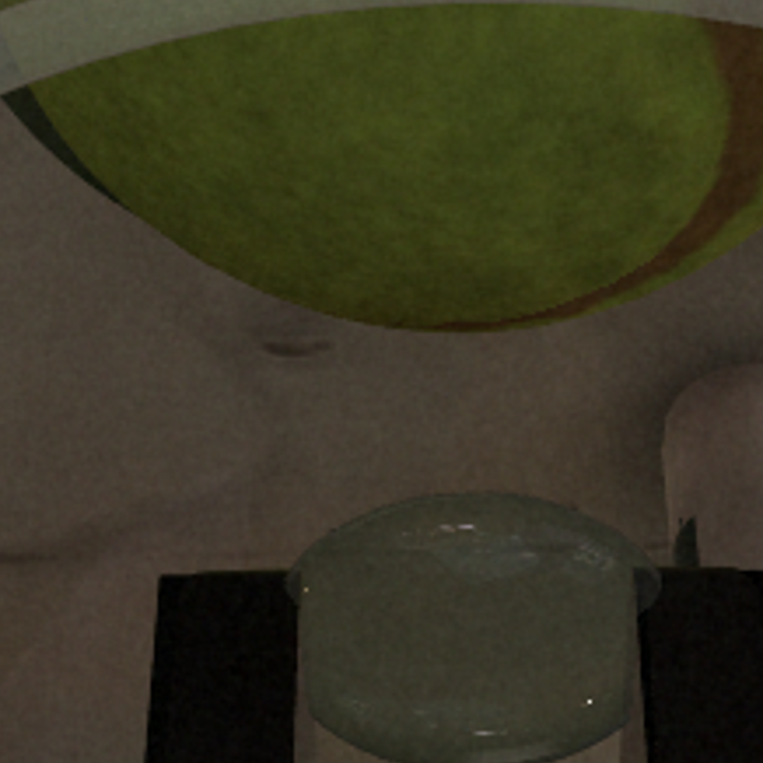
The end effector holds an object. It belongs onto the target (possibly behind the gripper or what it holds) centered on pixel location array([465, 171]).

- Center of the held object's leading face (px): [472, 587]
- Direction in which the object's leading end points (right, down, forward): [0.02, -0.76, 0.65]
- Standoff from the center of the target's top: 30.4 mm
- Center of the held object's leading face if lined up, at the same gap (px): [477, 567]
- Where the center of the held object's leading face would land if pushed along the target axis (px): [460, 191]
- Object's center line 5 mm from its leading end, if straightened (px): [474, 662]
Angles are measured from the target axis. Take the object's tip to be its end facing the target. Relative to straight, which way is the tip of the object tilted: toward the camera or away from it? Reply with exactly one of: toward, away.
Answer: toward
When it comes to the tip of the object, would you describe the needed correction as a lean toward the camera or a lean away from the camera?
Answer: Away
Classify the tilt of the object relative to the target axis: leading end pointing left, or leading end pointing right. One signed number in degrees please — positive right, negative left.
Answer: 1
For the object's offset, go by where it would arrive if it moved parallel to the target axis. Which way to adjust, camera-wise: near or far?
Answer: Near.
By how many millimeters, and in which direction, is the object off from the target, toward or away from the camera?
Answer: 1.5 mm away from the camera
